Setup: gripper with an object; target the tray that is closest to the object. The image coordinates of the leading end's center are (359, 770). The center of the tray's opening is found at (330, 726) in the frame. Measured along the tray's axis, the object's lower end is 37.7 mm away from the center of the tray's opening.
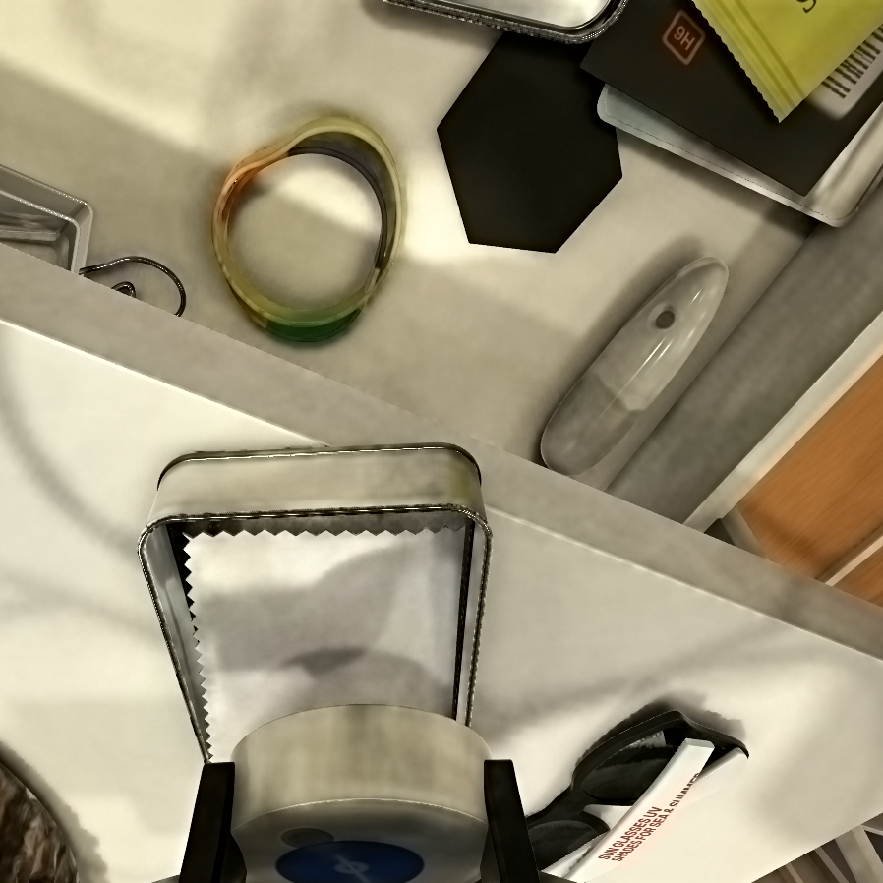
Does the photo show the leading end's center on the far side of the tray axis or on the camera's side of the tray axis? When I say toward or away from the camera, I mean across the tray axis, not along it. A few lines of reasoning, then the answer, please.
Leading end at (359, 770), tray at (330, 726)
Gap along the axis ≈ 37.7 mm
Pushed straight in, it lands at (359, 643)
Its miss has a component of 83.4 px towards the camera
Scale that way ≈ 2.4 px/mm
Offset = 83.4 / 2.4 = 34.8 mm
Final answer: camera's side
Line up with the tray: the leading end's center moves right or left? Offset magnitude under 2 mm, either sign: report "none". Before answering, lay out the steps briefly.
Leading end at (359, 770), tray at (330, 726)
Gap along the axis ≈ 37.7 mm
Pushed straight in, it lands at (359, 643)
Its miss has a component of 27.5 px right
Scale that way ≈ 3.73 px/mm
Offset = 27.5 / 3.73 = 7.4 mm
Final answer: left
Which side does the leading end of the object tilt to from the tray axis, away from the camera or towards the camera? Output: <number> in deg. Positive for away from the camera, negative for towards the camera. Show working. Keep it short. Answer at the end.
Leading end at (359, 770)
20 mm back along its center line: (362, 861)
If it were straight, that would be at (360, 857)
The difference has a component of 5.3 px away from the camera
At about 2.41 px/mm, that's 5.3 / 2.41 = 2.2 mm
Its back end leans asin(2.2 / 20) = 6° that way, so its leading end points towards the camera
Final answer: -6
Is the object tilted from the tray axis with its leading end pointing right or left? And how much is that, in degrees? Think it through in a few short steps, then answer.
Leading end at (359, 770)
20 mm back along its center line: (362, 861)
If it were straight, that would be at (360, 857)
The difference has a component of 2.0 px right
At about 5.07 px/mm, that's 2.0 / 5.07 = 0.4 mm
Its back end leans asin(0.4 / 20) = 1° that way, so its leading end points left
Final answer: left, 1 degree
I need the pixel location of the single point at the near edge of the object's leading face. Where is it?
(364, 699)
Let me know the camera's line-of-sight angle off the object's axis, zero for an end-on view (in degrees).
63 degrees
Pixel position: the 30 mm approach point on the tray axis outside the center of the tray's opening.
(327, 820)
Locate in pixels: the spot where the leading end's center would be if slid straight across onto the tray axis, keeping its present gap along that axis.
(326, 848)
